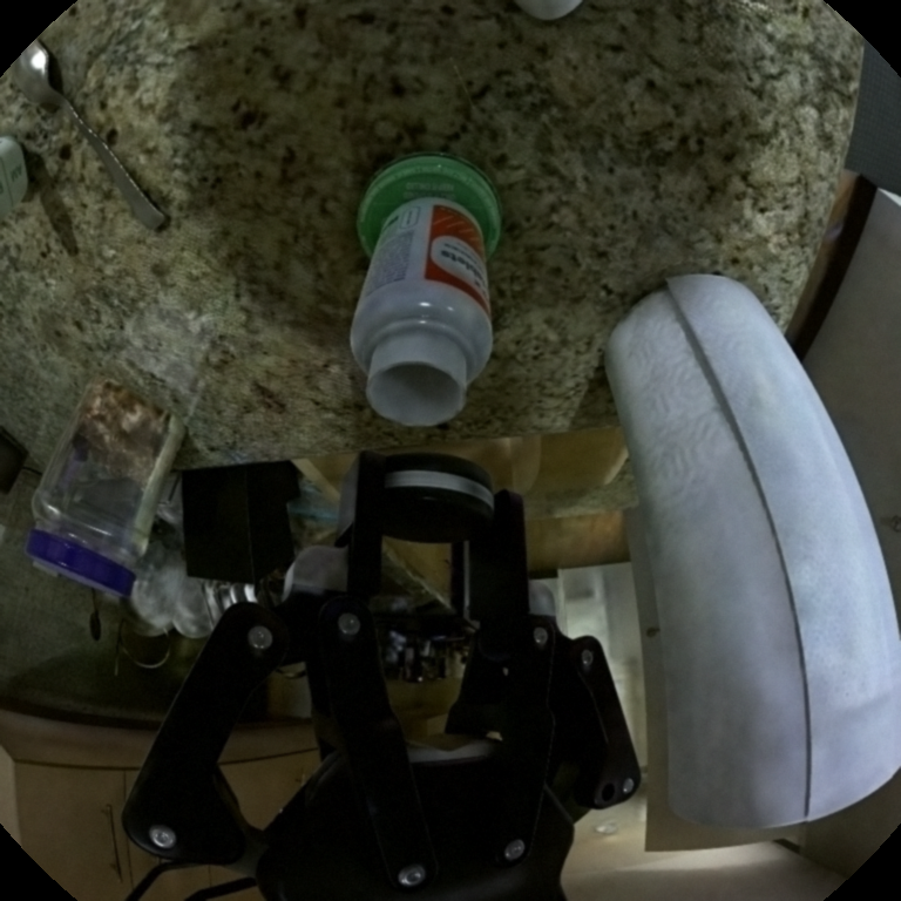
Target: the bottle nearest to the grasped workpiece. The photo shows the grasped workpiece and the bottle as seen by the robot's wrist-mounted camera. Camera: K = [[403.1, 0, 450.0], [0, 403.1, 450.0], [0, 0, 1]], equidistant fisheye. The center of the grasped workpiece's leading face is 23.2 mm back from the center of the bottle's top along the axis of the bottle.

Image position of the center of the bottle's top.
[415, 397]
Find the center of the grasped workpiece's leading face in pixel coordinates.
[428, 482]
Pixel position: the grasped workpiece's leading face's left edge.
[364, 476]
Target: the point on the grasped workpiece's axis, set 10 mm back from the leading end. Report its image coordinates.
[426, 512]
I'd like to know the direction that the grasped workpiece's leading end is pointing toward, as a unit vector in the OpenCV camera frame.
[0.04, -0.87, 0.48]
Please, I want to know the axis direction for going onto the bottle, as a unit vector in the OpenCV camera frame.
[0.01, -0.84, 0.54]
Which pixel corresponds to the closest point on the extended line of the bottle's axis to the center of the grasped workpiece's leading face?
[410, 460]
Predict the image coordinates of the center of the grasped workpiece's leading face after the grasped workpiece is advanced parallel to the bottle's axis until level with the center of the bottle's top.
[431, 421]
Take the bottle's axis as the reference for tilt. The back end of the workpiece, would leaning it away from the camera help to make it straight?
No
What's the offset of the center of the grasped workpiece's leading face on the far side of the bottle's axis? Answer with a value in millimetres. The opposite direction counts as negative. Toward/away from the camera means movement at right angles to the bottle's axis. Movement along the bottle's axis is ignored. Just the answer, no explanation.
12
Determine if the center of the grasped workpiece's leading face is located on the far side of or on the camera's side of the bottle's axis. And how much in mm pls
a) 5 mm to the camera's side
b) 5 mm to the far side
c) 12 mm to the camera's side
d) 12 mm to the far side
d
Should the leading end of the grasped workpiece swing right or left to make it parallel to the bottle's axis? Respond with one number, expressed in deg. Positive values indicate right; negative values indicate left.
-1
